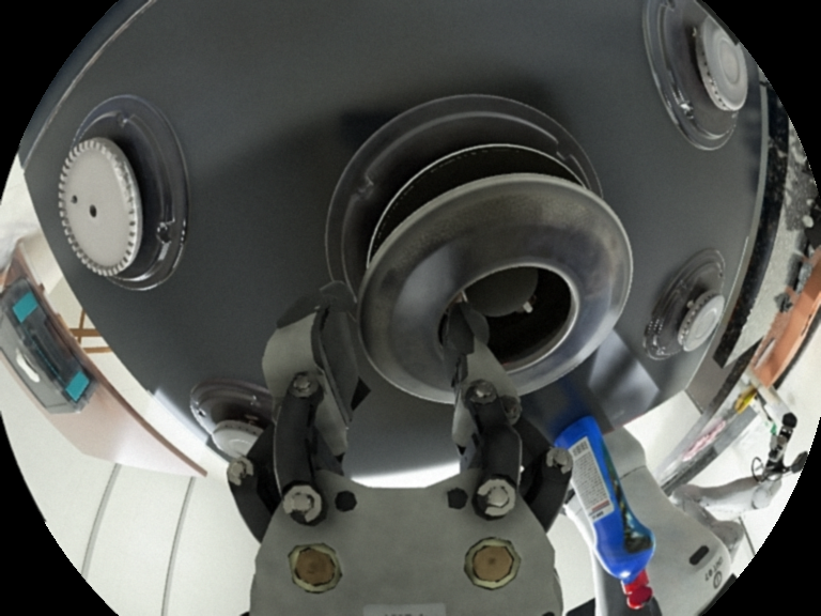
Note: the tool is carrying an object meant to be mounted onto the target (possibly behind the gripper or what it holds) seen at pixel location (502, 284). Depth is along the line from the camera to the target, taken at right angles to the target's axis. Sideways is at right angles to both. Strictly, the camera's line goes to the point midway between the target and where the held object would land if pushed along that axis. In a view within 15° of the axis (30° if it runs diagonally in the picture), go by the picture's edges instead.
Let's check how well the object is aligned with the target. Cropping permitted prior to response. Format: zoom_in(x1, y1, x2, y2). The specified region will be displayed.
zoom_in(310, 130, 670, 490)
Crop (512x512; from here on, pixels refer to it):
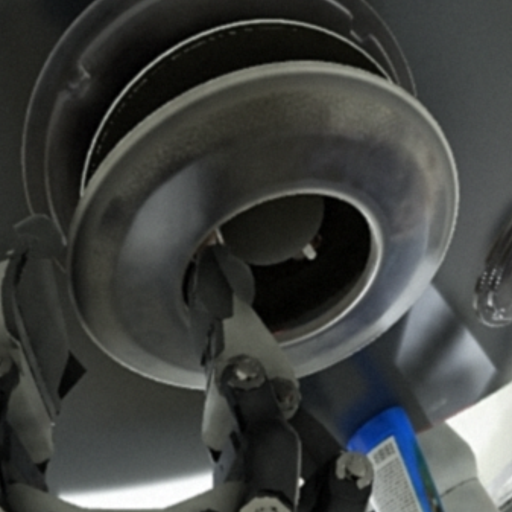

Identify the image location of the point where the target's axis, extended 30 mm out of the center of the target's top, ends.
(306, 269)

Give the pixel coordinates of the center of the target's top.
(274, 219)

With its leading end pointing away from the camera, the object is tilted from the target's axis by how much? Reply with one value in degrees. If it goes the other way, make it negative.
-4.3

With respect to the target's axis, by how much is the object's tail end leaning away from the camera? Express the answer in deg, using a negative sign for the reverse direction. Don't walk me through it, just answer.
4.3

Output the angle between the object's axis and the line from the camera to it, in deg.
48.2°

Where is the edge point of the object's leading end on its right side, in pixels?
(454, 172)

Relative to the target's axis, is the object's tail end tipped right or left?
Left

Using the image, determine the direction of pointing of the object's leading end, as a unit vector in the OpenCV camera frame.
[-0.05, -0.65, 0.76]

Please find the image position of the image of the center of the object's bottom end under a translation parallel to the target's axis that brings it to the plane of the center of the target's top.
(261, 238)

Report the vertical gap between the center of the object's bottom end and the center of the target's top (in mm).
20 mm

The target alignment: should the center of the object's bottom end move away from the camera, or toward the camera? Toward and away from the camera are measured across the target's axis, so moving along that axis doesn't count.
Toward

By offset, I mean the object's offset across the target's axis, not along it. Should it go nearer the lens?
Yes

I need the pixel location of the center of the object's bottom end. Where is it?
(280, 272)

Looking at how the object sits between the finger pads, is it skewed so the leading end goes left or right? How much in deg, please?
Left, 0.8°

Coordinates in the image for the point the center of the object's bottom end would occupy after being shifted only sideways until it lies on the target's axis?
(295, 251)
